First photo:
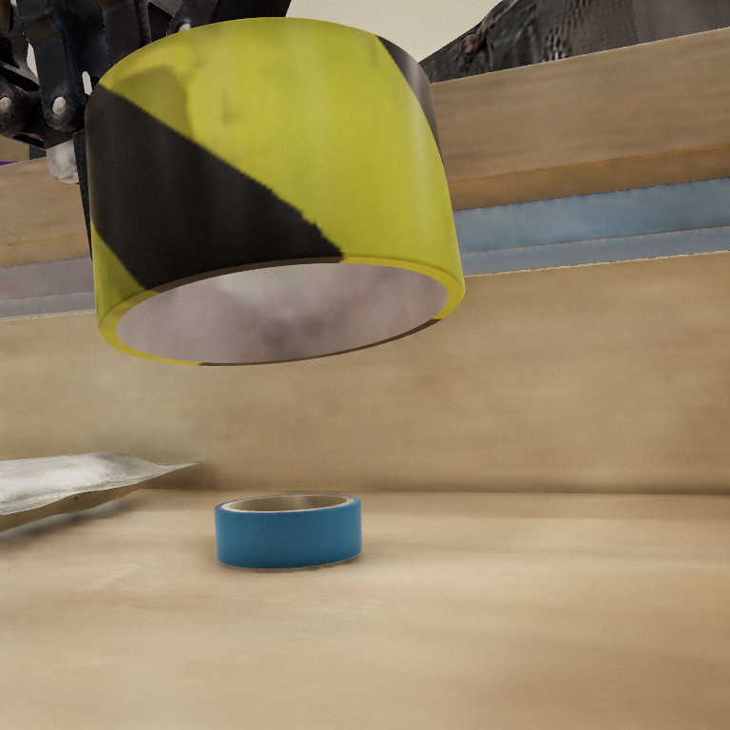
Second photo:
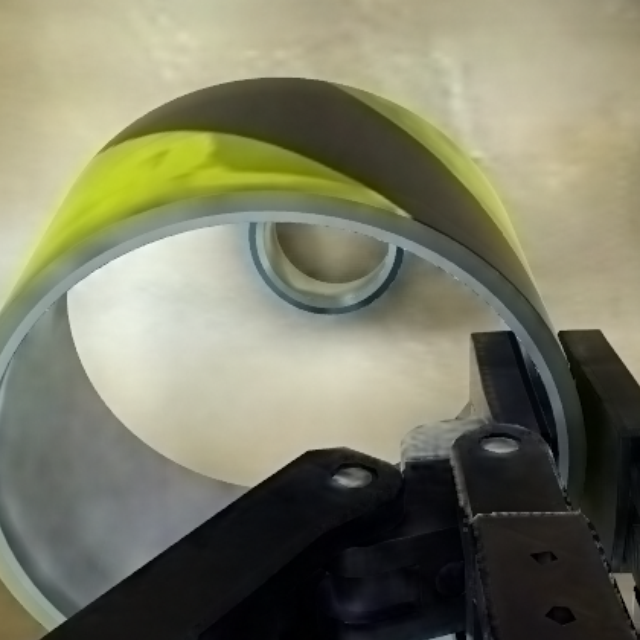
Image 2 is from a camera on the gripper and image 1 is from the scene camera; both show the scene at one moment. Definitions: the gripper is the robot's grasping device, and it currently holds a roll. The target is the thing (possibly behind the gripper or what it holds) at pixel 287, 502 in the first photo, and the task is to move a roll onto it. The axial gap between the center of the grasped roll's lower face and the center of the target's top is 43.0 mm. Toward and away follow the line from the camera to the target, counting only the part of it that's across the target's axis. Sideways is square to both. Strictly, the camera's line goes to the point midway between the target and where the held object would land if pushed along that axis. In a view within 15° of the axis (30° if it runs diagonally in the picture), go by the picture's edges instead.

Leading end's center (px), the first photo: (286,321)
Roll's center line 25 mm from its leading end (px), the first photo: (274,224)
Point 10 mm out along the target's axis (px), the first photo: (286,460)
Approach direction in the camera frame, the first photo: [0.04, 1.00, -0.03]
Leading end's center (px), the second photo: (286,313)
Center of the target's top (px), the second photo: (325,240)
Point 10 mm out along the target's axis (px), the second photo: (318,253)
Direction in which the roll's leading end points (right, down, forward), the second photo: [-0.04, -0.46, 0.89]
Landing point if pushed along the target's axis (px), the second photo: (324,248)
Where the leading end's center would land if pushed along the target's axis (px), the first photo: (292,501)
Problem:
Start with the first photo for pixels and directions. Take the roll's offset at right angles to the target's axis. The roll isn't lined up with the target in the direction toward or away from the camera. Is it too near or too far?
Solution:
Too far
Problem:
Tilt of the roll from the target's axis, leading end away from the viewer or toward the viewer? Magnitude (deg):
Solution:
Toward, 11°
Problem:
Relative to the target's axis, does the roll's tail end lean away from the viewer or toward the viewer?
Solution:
Away
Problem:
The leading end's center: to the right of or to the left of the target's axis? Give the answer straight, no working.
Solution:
Right
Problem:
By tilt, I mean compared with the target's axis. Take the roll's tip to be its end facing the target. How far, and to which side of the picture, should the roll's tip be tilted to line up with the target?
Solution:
4° to the left
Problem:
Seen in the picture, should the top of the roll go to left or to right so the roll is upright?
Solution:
right
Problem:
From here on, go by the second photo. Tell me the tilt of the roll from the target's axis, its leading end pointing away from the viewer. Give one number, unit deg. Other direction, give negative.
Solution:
-2
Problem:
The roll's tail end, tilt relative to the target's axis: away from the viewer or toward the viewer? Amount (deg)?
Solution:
Away, 2°
